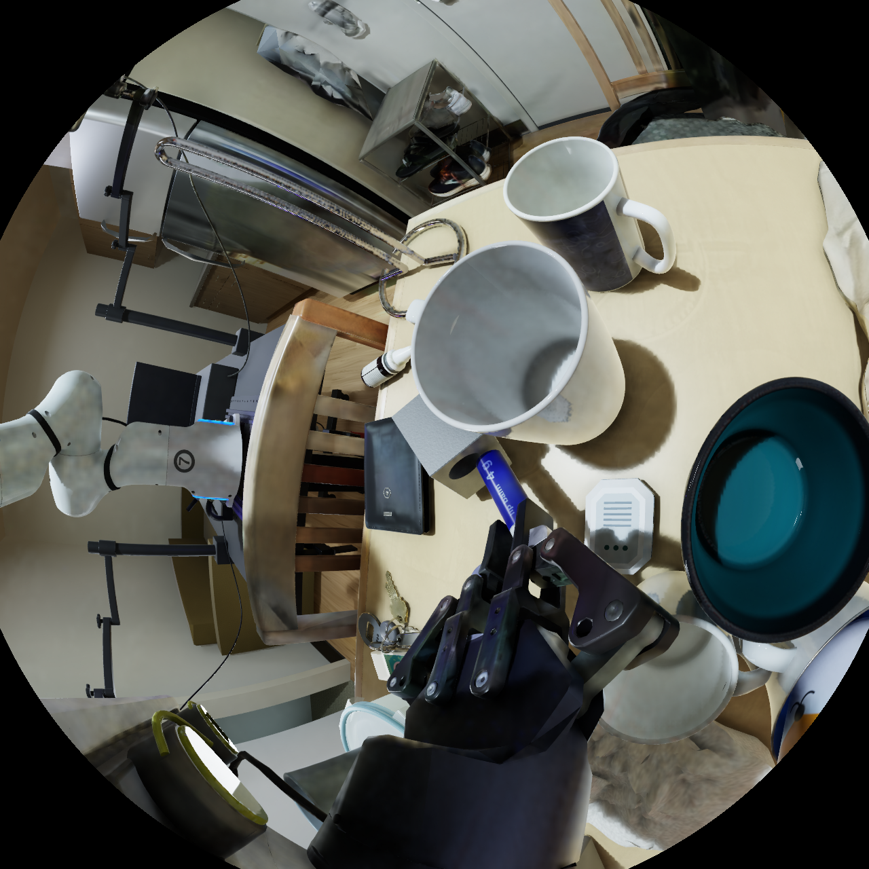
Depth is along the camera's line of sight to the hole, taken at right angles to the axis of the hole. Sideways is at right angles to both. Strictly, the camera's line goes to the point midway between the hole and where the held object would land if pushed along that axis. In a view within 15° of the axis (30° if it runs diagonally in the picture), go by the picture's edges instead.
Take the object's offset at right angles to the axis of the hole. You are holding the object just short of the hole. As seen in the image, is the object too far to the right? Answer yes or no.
Yes

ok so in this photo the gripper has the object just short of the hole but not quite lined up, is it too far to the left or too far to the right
too far to the right

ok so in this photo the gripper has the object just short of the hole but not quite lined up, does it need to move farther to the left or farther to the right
farther to the left

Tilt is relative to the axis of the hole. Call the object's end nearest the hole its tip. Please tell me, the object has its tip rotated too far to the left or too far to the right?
Too far to the right.

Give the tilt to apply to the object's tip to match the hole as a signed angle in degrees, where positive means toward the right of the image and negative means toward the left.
-8°

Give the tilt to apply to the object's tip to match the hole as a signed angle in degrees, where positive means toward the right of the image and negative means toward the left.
-8°

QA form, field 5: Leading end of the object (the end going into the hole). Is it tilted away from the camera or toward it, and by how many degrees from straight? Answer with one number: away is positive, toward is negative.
12°

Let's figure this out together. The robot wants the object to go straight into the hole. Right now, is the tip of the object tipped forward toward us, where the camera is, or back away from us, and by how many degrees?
Back away from us, 12 degrees.

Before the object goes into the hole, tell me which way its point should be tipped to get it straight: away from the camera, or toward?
Toward
